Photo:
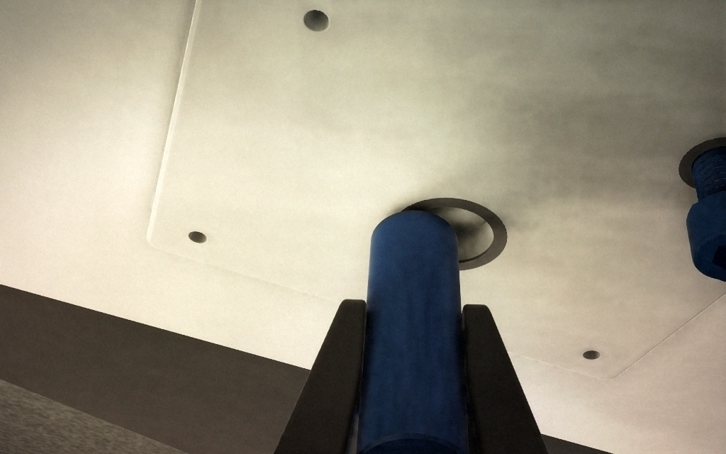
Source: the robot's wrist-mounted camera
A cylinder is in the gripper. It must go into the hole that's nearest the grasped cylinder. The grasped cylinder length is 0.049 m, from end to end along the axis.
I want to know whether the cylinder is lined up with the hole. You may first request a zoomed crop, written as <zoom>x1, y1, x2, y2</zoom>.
<zoom>160, 24, 590, 454</zoom>
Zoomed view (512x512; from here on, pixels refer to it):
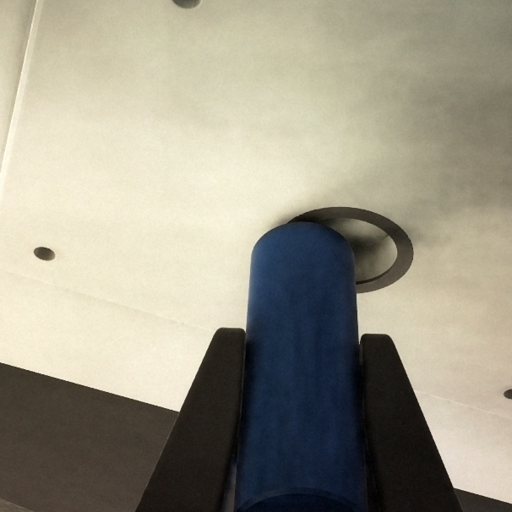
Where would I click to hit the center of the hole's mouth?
(343, 252)
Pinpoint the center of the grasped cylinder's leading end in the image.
(302, 259)
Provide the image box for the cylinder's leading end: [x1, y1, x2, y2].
[250, 219, 354, 296]
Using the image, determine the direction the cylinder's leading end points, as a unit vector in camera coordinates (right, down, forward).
[0.05, -0.65, 0.76]
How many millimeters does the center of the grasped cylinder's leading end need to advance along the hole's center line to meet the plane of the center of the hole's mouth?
2.6 mm
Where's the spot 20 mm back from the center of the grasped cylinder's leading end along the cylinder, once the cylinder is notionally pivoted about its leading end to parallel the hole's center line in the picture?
(291, 366)
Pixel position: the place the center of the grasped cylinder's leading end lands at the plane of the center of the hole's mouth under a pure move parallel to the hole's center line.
(303, 246)
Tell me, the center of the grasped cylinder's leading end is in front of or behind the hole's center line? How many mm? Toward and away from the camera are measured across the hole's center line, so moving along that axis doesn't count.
0.6 mm in front
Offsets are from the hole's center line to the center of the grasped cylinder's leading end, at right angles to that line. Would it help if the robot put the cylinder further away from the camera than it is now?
Yes
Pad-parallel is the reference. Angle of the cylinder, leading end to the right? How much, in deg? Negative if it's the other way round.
0.0
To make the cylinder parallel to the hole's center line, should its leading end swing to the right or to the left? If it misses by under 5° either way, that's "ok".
ok
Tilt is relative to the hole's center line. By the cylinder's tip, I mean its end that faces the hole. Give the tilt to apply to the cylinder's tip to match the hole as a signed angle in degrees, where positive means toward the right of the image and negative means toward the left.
+4.0°
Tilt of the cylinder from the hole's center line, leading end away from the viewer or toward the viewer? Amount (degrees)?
10.0° away
